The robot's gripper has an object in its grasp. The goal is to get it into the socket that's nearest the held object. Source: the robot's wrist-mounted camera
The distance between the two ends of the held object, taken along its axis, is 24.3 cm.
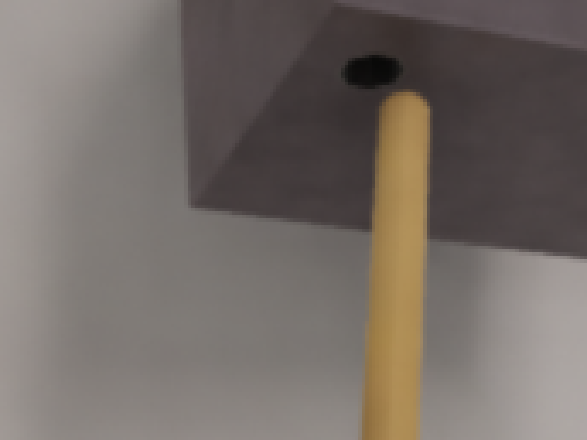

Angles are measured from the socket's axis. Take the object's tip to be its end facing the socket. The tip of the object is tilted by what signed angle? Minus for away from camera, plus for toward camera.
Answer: -6°
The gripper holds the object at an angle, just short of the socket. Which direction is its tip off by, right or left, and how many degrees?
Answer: Right, 5 degrees
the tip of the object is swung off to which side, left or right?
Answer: right
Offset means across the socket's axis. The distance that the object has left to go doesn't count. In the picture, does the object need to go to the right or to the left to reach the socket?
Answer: It needs to go to the left.
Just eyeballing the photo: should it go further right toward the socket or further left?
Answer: It should go further left.
